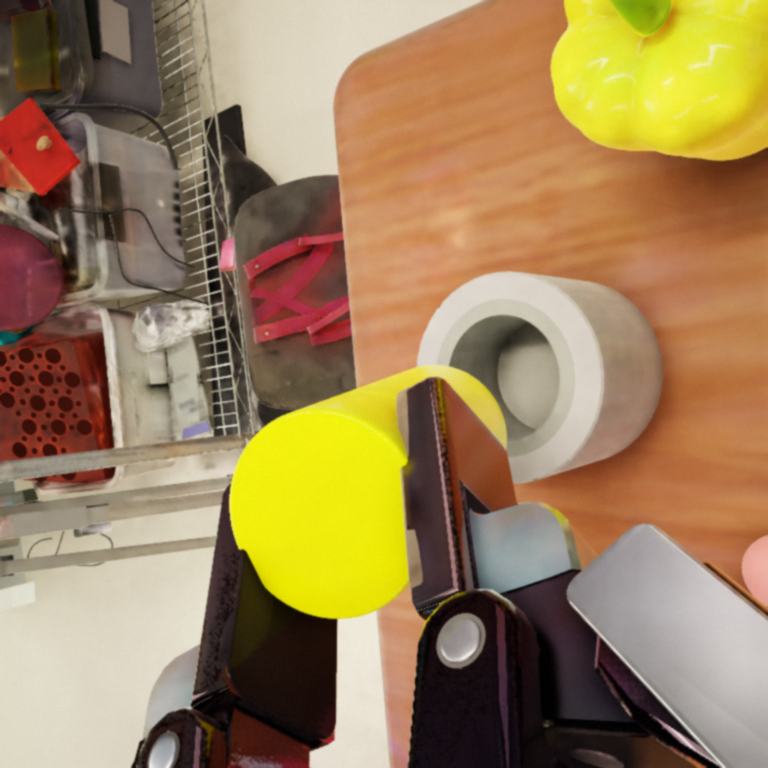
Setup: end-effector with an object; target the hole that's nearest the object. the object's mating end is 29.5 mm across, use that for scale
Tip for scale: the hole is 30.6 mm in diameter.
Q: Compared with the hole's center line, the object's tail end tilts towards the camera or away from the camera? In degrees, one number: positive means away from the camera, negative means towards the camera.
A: -18
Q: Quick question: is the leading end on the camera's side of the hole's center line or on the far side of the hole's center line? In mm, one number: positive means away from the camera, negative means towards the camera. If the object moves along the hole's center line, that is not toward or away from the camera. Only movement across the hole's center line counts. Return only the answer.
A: -1.7
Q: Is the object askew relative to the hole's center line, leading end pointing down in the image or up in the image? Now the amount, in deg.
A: up, 7°
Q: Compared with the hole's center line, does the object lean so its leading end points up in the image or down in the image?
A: up
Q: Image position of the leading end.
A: [436, 435]
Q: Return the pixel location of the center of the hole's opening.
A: [501, 378]
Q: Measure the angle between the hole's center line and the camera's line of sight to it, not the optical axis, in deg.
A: 30°
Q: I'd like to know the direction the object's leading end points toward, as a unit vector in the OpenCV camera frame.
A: [0.33, -0.12, 0.94]
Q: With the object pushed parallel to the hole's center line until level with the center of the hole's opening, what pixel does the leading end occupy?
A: [513, 421]
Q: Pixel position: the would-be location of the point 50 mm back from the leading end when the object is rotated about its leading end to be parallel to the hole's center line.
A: [254, 468]
